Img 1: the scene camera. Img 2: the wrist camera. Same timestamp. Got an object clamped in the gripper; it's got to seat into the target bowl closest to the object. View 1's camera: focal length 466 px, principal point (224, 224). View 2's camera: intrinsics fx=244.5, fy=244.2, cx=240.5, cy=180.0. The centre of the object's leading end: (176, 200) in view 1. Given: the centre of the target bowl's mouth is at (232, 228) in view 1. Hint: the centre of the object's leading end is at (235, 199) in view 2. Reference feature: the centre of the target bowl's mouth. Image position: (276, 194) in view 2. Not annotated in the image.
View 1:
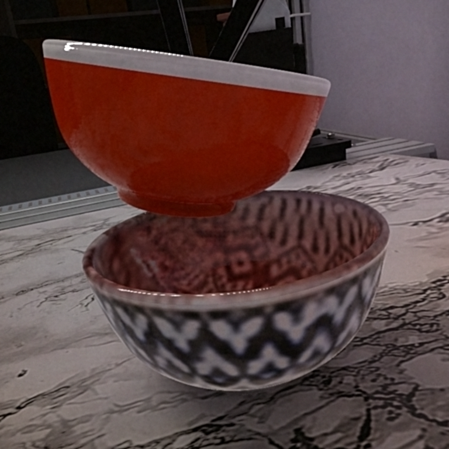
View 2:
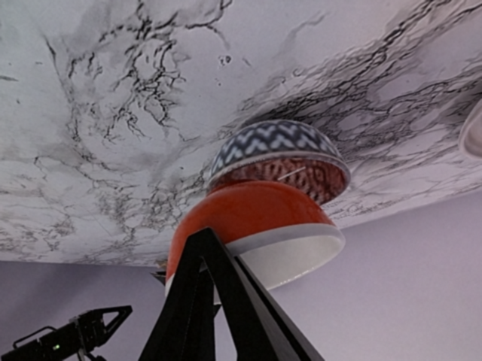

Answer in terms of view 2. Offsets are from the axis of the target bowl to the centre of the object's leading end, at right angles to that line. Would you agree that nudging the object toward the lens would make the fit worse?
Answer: Yes
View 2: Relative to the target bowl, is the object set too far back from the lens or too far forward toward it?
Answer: Too far forward toward the lens, 16.0 mm.
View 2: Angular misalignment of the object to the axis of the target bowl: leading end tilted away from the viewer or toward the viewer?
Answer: Away
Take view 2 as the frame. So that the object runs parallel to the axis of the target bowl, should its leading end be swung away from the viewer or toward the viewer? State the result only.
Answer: Toward
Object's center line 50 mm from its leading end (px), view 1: (188, 87)
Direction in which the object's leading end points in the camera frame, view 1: [-0.13, 0.95, 0.29]
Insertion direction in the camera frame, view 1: [0.12, 0.94, 0.31]
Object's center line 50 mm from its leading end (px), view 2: (254, 260)
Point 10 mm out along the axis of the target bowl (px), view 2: (278, 205)
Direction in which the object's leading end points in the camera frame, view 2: [-0.27, -0.79, 0.56]
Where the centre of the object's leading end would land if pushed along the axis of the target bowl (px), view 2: (234, 191)
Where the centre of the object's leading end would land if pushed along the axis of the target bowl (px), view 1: (179, 214)
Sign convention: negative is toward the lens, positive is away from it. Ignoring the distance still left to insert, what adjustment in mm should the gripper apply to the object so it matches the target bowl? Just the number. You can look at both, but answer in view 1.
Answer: -30.4
